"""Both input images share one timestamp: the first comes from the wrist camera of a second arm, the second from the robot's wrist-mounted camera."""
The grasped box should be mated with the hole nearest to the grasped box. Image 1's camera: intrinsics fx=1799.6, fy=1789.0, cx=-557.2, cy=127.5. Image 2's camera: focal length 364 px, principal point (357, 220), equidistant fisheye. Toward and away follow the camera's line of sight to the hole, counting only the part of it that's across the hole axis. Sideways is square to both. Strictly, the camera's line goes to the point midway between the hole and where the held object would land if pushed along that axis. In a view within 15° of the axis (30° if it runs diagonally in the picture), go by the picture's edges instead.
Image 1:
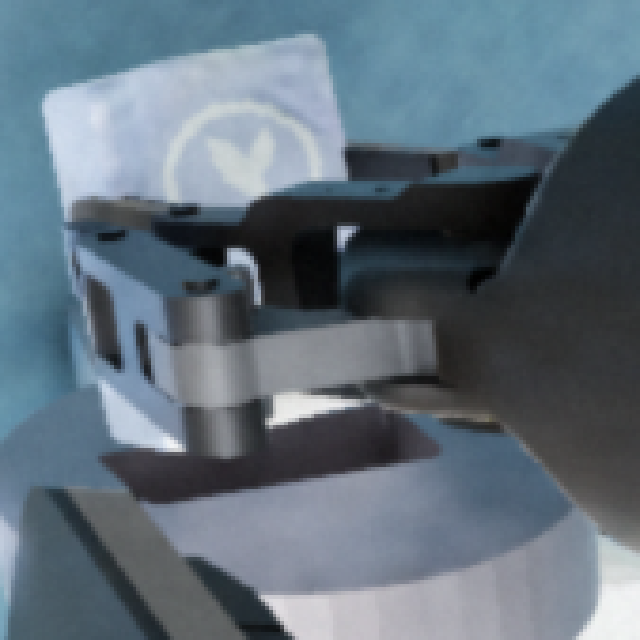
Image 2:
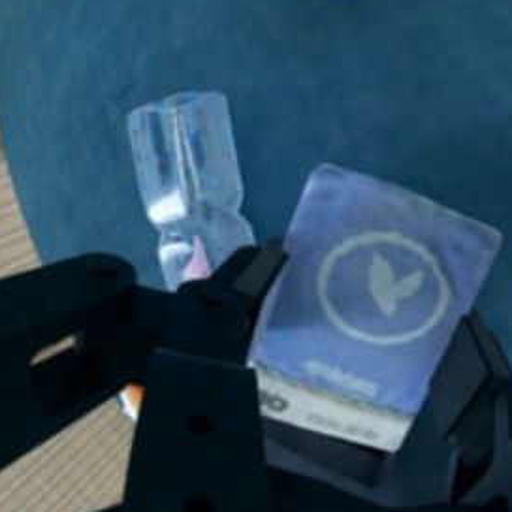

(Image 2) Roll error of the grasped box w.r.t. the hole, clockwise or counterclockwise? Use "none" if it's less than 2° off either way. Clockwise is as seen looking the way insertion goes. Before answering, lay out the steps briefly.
Across its leading end, its midline runs from (238, 387) to (392, 435)
Matched to the hole, that would run from (245, 378) to (391, 447)
So it's rolled about 14° counterclockwise
=> counterclockwise
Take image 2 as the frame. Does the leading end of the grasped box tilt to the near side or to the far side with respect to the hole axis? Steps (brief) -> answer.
Leading end at (316, 415)
50 mm back along its center line: (373, 280)
If it were straight, that would be at (364, 298)
The difference has a component of 26.6 px to the far side
At about 1.96 px/mm, that's 26.6 / 1.96 = 13.6 mm
Its back end leans asin(13.6 / 50) = 16° that way, so its leading end points to the near side
=> near side
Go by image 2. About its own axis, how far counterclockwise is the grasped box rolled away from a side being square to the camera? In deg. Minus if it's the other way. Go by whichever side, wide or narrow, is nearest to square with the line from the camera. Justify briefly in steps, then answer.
Across its leading end, its midline runs from (238, 387) to (392, 435)
Square to the camera, that would run from (243, 380) to (392, 443)
So it's rolled about 9° counterclockwise
=> +9
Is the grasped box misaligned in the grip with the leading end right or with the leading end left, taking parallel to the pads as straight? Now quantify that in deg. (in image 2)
0°
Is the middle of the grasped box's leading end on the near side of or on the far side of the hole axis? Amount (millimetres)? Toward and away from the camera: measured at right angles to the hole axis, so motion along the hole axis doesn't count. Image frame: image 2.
near side, 0.4 mm
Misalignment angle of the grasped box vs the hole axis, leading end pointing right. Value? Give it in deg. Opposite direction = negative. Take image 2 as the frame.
-1
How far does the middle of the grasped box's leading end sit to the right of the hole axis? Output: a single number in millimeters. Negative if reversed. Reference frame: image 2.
0.0
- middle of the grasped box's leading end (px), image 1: (263, 423)
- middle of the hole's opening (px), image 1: (266, 455)
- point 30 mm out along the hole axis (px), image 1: (248, 319)
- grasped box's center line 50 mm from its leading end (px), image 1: (205, 184)
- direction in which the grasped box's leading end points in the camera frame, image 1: [0.21, 0.98, -0.07]
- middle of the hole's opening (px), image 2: (312, 425)
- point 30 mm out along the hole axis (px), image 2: (335, 370)
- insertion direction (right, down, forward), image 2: [-0.30, 0.88, 0.37]
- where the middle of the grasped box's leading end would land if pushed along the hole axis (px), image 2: (311, 426)
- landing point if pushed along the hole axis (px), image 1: (268, 455)
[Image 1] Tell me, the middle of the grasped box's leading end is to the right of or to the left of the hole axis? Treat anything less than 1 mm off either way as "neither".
neither
